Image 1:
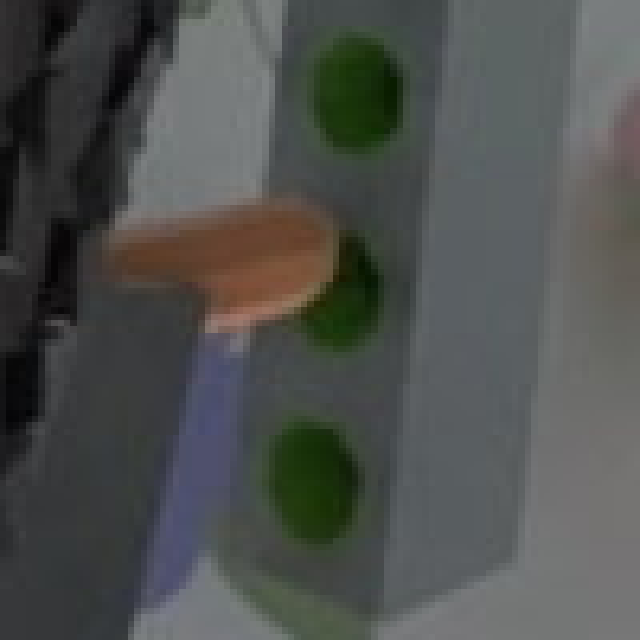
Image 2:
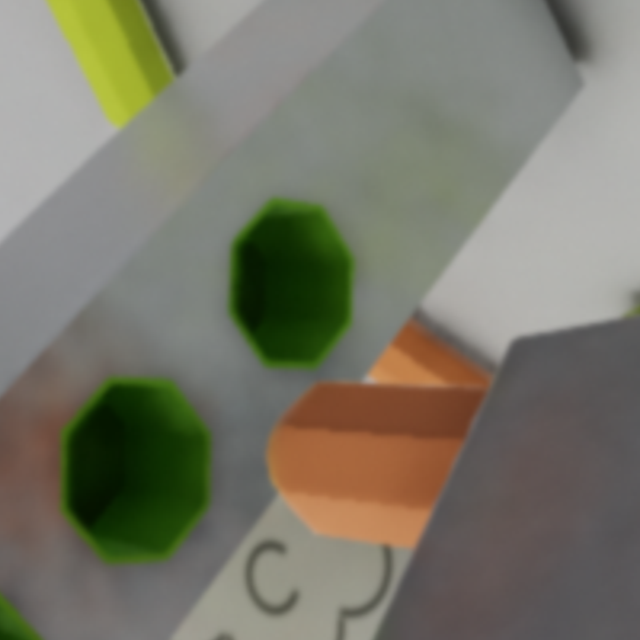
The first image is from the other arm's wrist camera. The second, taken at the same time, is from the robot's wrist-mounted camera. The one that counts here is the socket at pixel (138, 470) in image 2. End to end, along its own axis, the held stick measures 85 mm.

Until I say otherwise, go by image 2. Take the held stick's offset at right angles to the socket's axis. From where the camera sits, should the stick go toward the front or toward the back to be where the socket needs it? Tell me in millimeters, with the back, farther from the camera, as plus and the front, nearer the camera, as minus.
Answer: -13 mm
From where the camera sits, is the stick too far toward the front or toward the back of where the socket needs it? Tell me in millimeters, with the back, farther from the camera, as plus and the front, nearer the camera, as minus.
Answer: +13 mm
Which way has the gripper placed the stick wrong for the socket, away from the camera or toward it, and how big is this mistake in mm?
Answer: Away from the camera, 13 mm.
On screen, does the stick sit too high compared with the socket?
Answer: Yes
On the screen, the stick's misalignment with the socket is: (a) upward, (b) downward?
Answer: (a) upward
